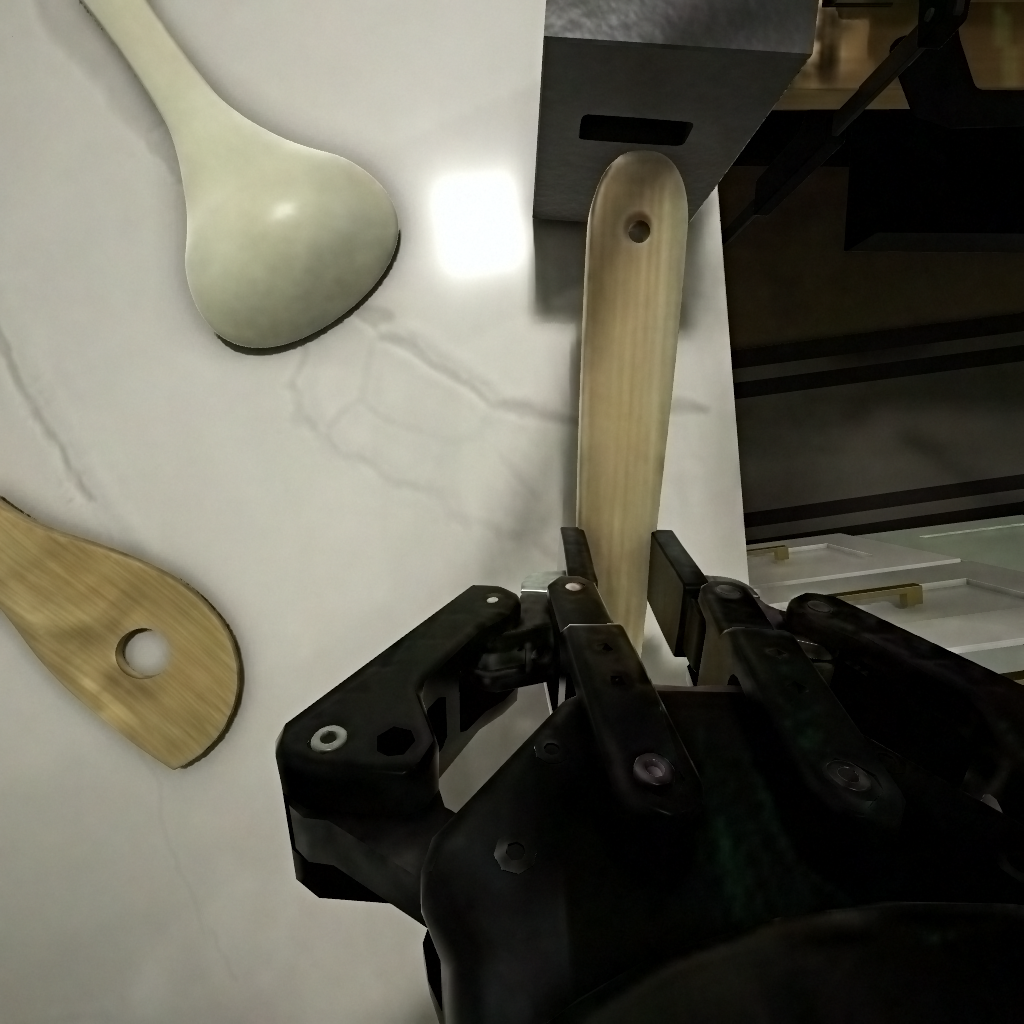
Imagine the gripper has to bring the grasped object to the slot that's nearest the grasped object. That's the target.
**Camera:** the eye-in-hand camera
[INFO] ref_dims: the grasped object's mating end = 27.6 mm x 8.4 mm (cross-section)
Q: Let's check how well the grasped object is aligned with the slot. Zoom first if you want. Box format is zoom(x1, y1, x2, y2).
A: zoom(400, 20, 900, 520)
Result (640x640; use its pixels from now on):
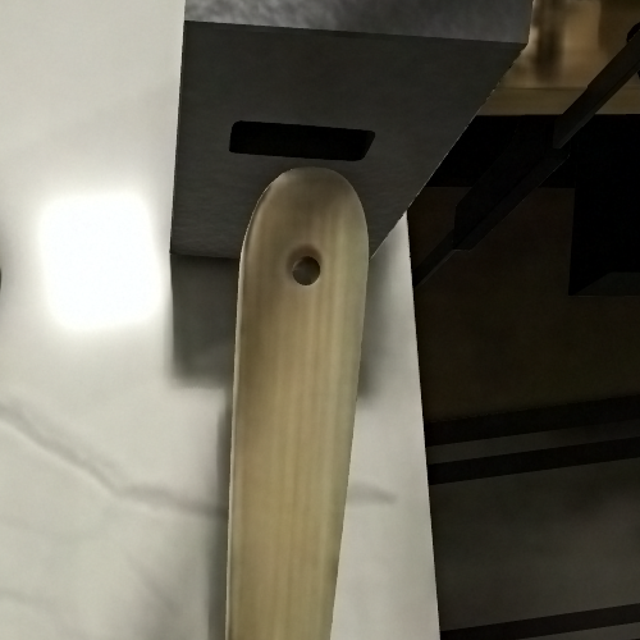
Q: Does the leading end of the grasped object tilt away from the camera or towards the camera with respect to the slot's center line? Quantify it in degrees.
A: 4° towards
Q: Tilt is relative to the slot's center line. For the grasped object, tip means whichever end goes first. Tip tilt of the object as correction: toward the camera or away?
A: As correction, the tip should be tilted 4° away from the camera.
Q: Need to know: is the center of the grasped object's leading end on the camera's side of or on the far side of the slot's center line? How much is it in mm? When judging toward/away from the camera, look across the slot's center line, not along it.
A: 2.1 mm to the camera's side
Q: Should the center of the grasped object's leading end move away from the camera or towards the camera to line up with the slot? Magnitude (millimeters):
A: 2.1 mm away
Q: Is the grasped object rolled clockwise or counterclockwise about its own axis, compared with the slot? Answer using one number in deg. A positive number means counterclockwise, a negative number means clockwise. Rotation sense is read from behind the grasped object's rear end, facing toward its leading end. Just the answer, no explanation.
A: -1
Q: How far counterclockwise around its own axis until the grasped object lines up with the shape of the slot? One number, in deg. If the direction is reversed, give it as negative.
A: 1
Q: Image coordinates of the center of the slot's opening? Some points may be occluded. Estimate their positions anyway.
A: [300, 141]
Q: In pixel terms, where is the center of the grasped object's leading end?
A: [310, 173]
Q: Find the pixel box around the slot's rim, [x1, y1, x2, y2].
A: [227, 120, 378, 162]
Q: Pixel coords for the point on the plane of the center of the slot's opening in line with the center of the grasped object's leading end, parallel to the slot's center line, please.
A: [313, 135]
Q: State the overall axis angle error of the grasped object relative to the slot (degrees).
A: 4
